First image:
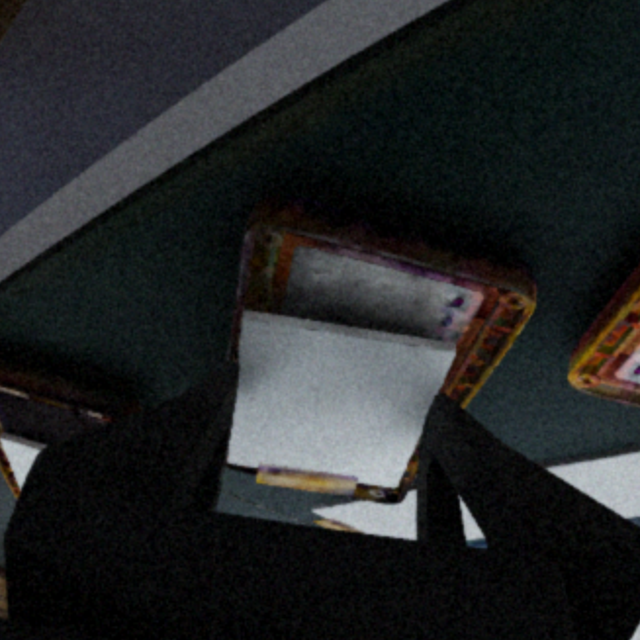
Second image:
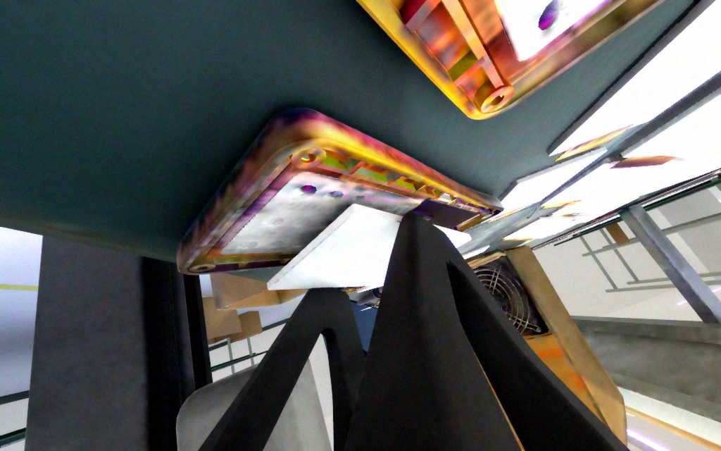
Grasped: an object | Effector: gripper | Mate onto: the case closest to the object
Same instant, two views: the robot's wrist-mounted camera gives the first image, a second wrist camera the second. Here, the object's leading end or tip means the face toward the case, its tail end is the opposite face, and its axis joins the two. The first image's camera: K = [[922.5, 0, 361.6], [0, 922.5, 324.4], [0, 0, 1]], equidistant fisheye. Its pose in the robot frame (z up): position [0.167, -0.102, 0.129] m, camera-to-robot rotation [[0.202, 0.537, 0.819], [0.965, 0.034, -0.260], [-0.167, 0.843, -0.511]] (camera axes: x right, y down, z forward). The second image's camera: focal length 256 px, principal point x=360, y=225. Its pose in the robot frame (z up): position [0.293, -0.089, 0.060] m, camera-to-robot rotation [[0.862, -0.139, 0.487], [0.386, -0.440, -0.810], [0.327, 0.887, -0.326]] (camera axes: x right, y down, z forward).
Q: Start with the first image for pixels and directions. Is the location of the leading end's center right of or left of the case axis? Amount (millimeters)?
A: Left, 1.6 mm

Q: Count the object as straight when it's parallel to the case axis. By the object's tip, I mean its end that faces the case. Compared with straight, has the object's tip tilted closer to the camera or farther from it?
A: Farther from the camera.

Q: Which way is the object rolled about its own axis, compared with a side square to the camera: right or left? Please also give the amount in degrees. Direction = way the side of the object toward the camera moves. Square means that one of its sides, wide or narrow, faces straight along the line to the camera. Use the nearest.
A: Right, 5 degrees

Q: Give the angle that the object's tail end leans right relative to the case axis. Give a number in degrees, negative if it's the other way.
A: 5

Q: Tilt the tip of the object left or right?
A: Right

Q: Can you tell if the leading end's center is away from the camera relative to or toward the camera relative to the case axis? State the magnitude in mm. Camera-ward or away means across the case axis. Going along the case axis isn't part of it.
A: Toward, 11.4 mm

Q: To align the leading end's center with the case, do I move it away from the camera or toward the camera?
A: Away

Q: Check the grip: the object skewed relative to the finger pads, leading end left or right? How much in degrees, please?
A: Hard to tell from this view: somewhere between 10 degrees left and 29 degrees right. A closer look or another angle would help.

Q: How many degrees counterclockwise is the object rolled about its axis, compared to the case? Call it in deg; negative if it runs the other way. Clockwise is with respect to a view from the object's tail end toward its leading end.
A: 2

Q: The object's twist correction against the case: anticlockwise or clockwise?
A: The twist correction is clockwise.

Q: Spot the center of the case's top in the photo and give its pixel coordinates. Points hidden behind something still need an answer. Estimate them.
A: x=338, y=399

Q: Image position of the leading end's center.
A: x=330, y=405

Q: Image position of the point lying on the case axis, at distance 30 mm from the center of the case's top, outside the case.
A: x=313, y=520

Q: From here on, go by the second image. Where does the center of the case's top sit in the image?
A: x=393, y=232

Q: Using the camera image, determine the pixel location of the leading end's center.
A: x=378, y=255

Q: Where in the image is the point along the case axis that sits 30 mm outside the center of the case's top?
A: x=427, y=314

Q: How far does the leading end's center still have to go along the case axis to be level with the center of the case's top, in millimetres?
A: 7.5 mm

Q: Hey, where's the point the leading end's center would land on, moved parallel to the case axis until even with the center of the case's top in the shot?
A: x=370, y=235

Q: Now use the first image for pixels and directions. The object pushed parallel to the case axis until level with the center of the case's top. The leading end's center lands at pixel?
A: x=336, y=375
